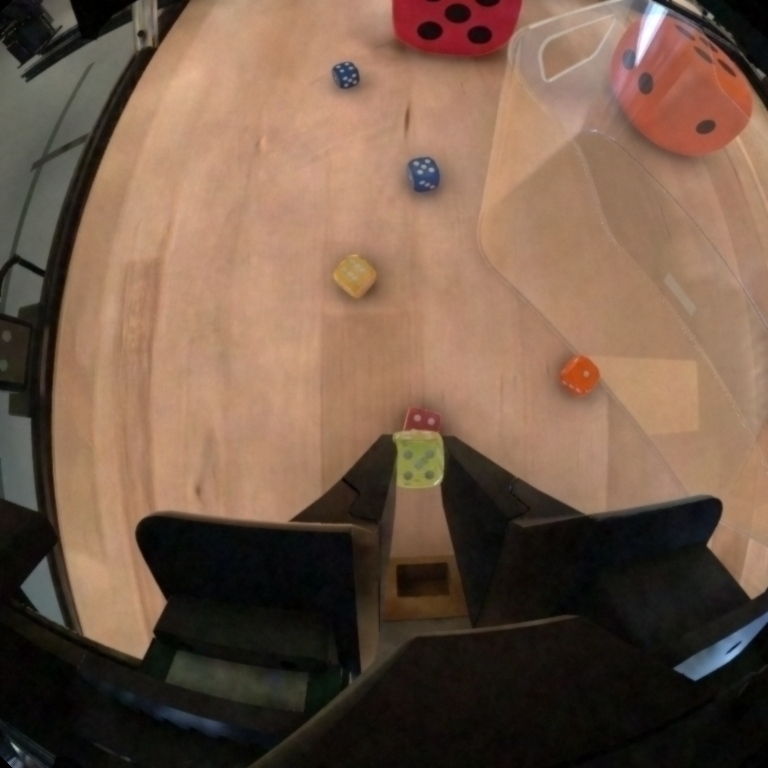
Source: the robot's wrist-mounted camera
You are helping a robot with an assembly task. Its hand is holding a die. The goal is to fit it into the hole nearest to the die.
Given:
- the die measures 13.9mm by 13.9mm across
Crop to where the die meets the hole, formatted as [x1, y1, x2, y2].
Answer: [330, 420, 610, 700]
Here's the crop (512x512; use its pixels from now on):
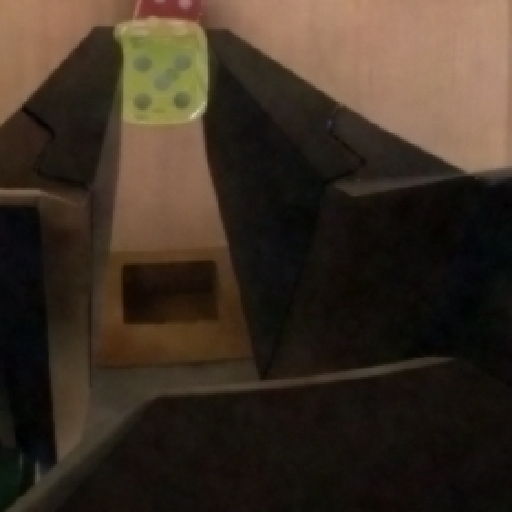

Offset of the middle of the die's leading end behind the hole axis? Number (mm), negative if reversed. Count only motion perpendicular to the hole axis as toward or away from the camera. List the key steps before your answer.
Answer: Leading end at (158, 110), hole at (171, 290)
Gap along the axis ≈ 35.1 mm
Pushed straight in, it lands at (159, 282)
Its miss has a component of 8.3 px away from the viewer
Scale that way ≈ 3.27 px/mm
Offset = 8.3 / 3.27 = 2.5 mm
=> 2.5

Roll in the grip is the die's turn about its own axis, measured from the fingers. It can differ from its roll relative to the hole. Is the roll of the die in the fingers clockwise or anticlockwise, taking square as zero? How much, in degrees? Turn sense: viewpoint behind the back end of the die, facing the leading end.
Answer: clockwise, 1 degree

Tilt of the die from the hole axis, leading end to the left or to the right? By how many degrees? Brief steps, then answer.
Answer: Leading end at (158, 110)
10 mm back along its center line: (158, 51)
If it were straight, that would be at (157, 52)
The difference has a component of 0.8 px to the right
At about 6.34 px/mm, that's 0.8 / 6.34 = 0.1 mm
Its back end leans asin(0.1 / 10) = 1° that way, so its leading end points to the left
=> left, 1 degree

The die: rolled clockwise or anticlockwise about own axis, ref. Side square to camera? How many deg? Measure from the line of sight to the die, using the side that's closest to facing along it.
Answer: anticlockwise, 5 degrees

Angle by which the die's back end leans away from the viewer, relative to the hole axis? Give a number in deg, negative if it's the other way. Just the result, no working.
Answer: 3

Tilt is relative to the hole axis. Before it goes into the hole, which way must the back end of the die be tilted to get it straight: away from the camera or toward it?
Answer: The back end must be tilted 3° toward the camera.

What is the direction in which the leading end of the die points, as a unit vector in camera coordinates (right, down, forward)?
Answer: [0.02, 1.00, 0.08]

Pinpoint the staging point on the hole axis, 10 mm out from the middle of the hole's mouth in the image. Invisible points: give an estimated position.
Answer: (172, 246)
